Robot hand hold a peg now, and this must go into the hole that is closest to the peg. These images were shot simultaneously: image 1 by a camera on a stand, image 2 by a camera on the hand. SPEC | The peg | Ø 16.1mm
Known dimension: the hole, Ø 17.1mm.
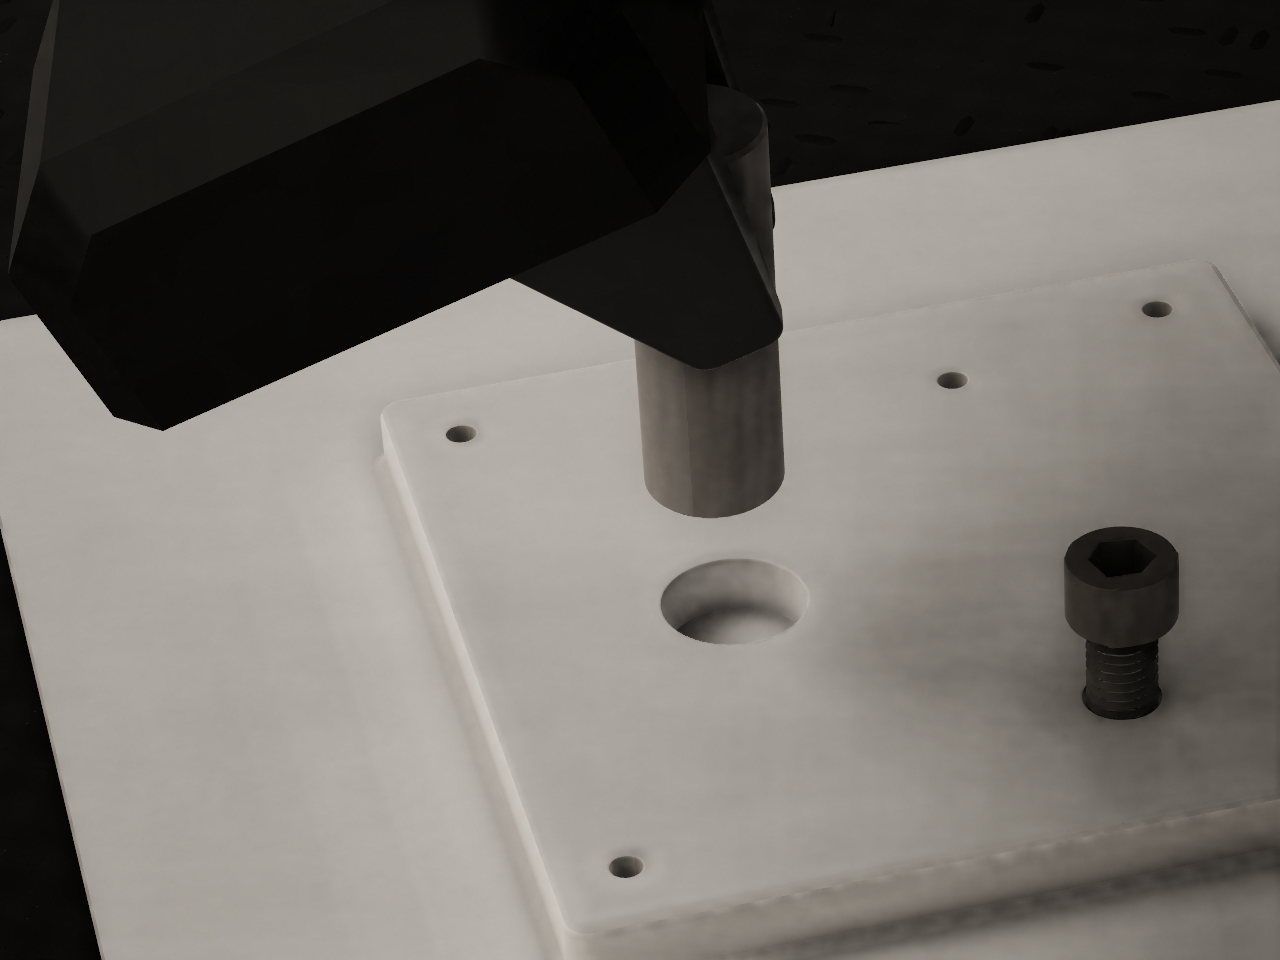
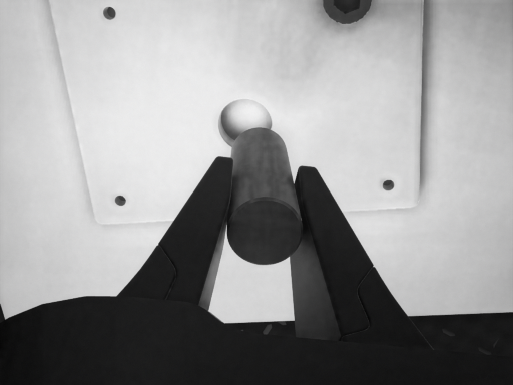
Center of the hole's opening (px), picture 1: (734, 600)
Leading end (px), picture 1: (714, 476)
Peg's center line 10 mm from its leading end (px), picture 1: (710, 407)
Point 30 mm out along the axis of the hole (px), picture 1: (721, 386)
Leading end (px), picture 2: (258, 153)
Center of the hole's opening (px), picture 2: (245, 125)
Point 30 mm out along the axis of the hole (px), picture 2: (236, 156)
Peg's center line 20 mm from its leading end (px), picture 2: (261, 180)
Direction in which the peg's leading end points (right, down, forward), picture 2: [-0.02, -0.40, 0.92]
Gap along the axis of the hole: 21.5 mm
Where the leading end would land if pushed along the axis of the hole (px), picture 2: (262, 131)
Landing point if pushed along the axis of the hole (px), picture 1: (723, 629)
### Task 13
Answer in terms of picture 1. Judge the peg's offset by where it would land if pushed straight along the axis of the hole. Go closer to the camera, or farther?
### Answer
Farther.
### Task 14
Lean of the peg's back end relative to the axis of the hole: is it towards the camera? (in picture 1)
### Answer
Yes
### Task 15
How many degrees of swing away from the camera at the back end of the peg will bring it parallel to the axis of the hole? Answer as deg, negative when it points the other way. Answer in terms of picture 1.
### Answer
5
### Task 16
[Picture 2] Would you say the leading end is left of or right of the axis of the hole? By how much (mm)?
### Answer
5.9 mm right
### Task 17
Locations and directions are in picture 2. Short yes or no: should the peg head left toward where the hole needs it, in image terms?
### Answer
Yes
